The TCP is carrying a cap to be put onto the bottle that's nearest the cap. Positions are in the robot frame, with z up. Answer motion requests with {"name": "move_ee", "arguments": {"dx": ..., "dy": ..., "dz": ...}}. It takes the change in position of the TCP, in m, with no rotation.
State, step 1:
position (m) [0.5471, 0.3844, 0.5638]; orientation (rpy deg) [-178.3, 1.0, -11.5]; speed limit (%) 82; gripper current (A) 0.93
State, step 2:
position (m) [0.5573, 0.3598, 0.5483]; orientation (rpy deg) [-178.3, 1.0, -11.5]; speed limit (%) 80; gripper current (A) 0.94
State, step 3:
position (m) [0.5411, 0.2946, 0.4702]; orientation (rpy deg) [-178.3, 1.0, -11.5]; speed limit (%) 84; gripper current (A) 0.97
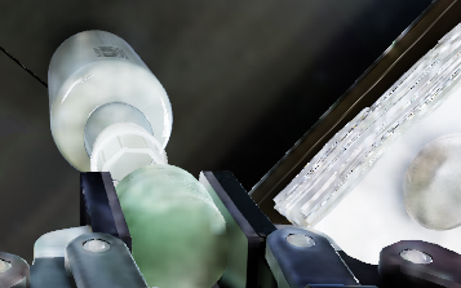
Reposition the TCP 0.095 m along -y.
{"name": "move_ee", "arguments": {"dx": 0.0000, "dy": -0.0950, "dz": 0.0000}}
